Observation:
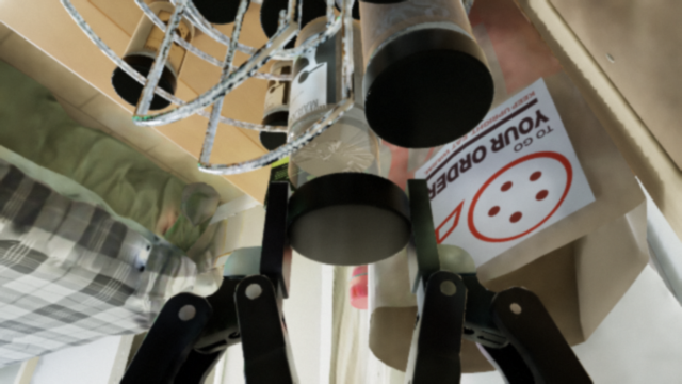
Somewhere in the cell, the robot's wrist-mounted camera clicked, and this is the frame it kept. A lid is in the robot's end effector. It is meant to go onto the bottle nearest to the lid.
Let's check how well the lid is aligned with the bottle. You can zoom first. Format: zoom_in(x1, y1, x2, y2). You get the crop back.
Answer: zoom_in(210, 70, 450, 310)
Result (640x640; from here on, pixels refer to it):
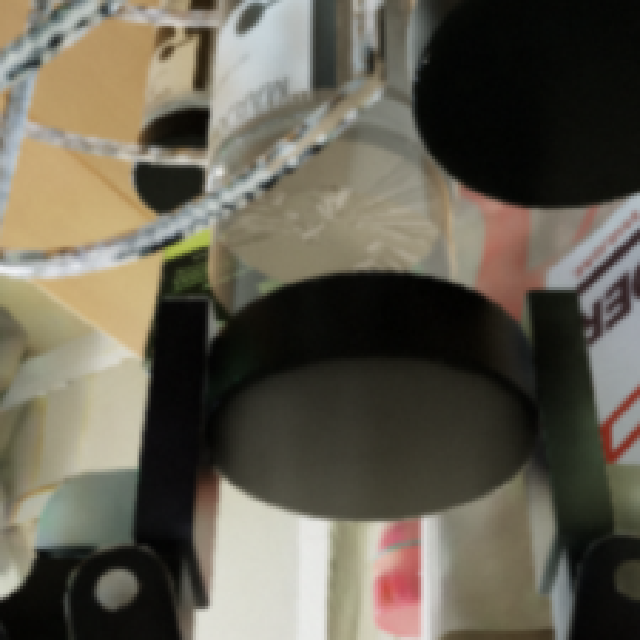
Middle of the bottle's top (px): (332, 221)
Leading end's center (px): (369, 371)
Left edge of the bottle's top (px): (220, 223)
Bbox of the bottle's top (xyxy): [221, 140, 443, 289]
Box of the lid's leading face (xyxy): [206, 269, 532, 452]
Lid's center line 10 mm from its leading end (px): (371, 433)
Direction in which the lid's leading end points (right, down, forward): [-0.01, -0.80, 0.60]
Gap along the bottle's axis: 36.7 mm
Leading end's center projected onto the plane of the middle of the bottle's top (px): (364, 179)
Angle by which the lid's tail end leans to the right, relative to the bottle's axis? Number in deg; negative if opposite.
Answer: 0
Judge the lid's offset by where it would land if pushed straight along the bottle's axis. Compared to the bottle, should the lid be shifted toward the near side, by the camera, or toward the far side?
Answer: Toward the far side, 9.8 mm.
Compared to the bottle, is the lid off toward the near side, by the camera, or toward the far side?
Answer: Toward the near side, 9.8 mm.
